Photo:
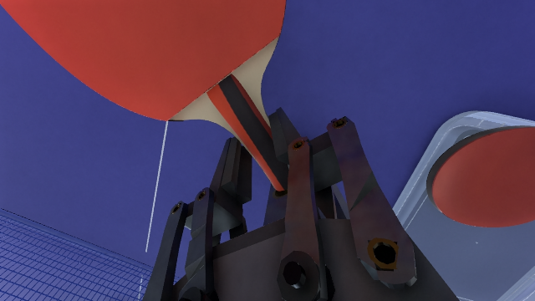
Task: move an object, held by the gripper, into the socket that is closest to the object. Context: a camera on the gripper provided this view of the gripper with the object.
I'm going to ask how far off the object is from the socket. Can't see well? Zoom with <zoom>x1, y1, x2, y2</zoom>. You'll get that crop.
<zoom>180, 70, 350, 240</zoom>
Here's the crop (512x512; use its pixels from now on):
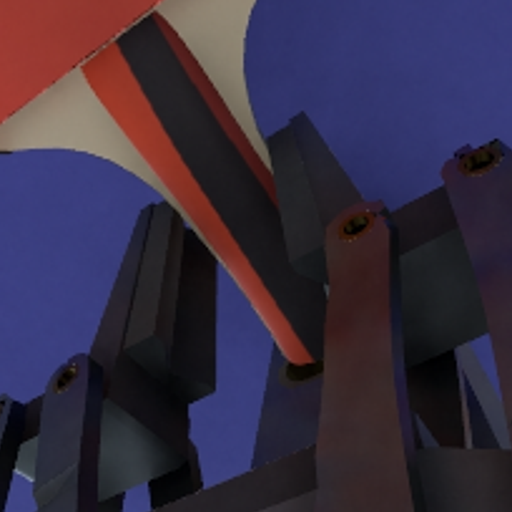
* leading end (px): (331, 329)
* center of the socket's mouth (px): (331, 344)
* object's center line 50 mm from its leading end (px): (244, 210)
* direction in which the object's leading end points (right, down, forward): [0.54, 0.73, 0.41]
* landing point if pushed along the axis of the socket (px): (339, 340)
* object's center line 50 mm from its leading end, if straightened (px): (236, 205)
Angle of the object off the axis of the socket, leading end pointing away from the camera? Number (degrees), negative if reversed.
13
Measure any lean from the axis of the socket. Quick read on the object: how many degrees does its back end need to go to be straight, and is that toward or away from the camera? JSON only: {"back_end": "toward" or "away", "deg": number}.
{"back_end": "away", "deg": 13}
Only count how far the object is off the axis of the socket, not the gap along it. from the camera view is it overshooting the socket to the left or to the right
to the right
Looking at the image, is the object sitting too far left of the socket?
No
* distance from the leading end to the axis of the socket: 3 mm
